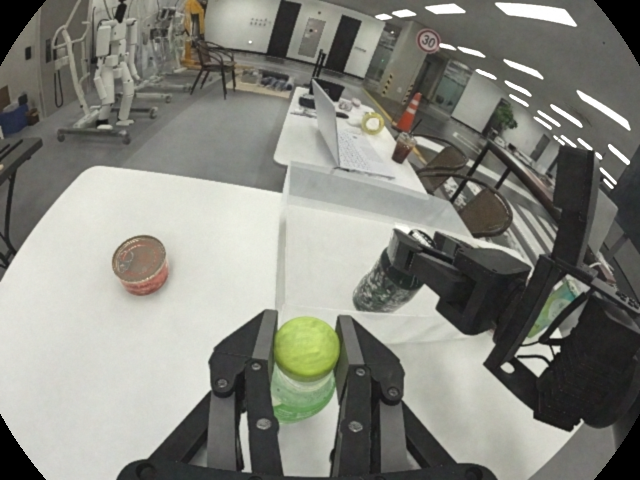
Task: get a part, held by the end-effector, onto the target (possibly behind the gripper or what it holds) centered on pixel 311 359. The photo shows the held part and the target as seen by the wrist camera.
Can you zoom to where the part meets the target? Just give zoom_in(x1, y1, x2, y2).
zoom_in(230, 290, 360, 420)
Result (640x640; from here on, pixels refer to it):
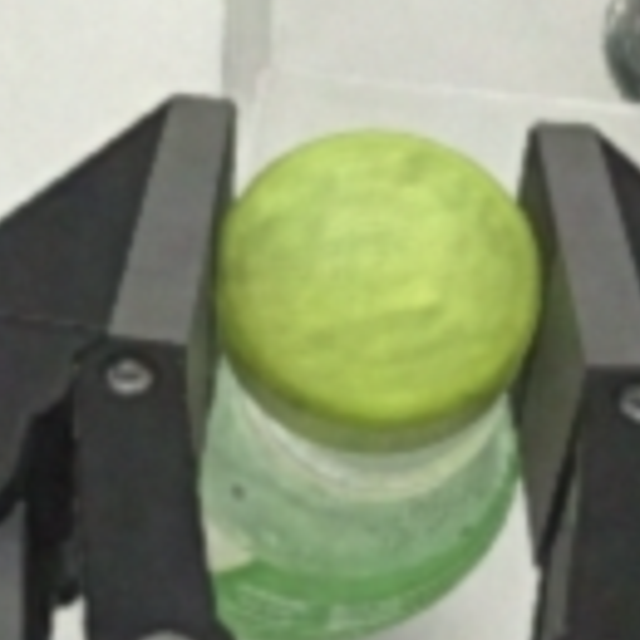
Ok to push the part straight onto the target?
Not yet. Swing the part's rear end 10° right, pivoting on its leading end. Shift the part 6.5 mm right and 1.0 mm up in the image. Then push it straight on.
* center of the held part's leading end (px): (372, 307)
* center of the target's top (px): (402, 343)
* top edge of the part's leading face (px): (376, 170)
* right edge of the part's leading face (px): (529, 312)
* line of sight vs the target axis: 22°
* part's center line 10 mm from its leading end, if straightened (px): (398, 274)
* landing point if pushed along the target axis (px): (342, 346)
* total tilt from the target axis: 10°
